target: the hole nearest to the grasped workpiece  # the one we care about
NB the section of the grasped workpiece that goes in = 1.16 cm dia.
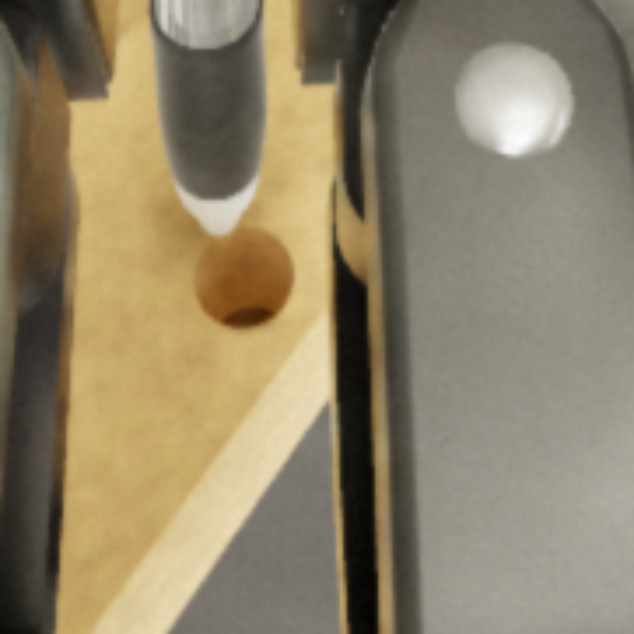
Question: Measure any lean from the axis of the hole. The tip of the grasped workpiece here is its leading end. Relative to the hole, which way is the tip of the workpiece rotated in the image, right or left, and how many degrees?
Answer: Left, 2 degrees

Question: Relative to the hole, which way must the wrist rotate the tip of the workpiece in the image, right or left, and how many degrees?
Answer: Right, 2 degrees

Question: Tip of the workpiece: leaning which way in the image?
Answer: Left

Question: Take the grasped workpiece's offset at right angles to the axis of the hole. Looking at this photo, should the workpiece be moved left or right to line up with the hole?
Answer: It should be moved right.

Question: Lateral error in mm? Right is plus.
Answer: -2.2 mm

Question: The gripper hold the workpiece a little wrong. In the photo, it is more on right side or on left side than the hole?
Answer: Left side

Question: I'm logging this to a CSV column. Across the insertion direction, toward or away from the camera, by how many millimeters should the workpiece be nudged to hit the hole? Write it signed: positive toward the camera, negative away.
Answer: 7.0

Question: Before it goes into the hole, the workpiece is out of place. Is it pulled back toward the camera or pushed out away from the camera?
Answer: Pushed out
